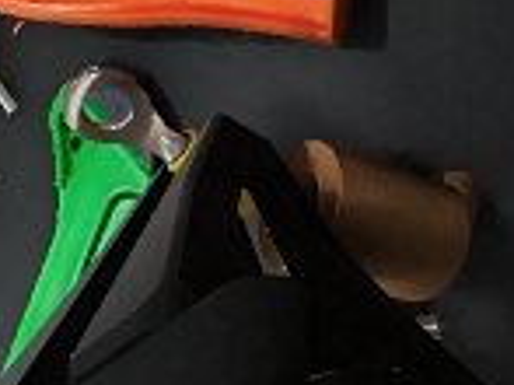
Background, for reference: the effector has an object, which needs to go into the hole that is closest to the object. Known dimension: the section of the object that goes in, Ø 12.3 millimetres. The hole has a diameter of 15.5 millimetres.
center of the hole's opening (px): [296, 205]
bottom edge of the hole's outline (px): [284, 240]
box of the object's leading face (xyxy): [234, 162, 273, 216]
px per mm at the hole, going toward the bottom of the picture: 4.7
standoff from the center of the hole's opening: 9.4 mm
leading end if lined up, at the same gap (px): [258, 193]
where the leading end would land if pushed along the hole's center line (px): [290, 201]
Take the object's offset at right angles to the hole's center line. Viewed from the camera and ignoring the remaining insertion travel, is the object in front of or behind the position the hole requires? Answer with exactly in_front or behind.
behind
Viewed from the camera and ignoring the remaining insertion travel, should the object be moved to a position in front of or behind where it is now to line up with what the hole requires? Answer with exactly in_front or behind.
in_front
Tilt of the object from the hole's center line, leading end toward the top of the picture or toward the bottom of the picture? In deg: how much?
9° down
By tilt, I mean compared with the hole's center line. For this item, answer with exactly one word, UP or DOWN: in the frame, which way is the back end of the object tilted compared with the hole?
UP
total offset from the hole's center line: 2.8 mm
